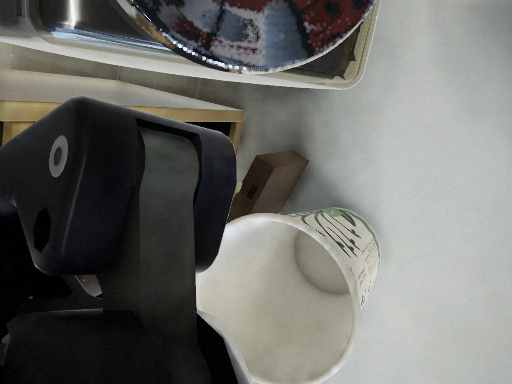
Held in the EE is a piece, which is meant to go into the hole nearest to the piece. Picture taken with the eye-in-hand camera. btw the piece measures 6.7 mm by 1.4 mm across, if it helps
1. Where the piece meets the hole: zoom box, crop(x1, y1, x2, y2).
crop(190, 140, 290, 240)
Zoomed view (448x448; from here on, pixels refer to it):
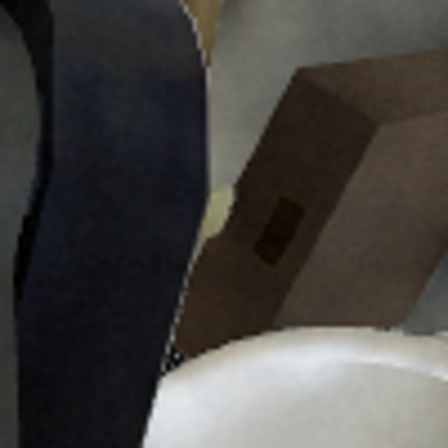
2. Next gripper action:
Turn the piece 10° clockwise, as seen from its back end. Shift the piece 4.8 mm toward the bottom of the picture and 2.1 mm away from the viewer. Then slide it straight in.
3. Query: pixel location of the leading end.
(226, 207)
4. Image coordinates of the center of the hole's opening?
(279, 231)
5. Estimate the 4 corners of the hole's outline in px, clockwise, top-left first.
(282, 193), (307, 210), (275, 269), (250, 252)
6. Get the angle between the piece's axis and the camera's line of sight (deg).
28
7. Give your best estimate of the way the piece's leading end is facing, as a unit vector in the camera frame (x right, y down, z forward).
[0.44, -0.12, 0.89]
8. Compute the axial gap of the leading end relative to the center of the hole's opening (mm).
16.7
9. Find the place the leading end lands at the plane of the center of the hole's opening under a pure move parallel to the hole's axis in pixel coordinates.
(283, 193)
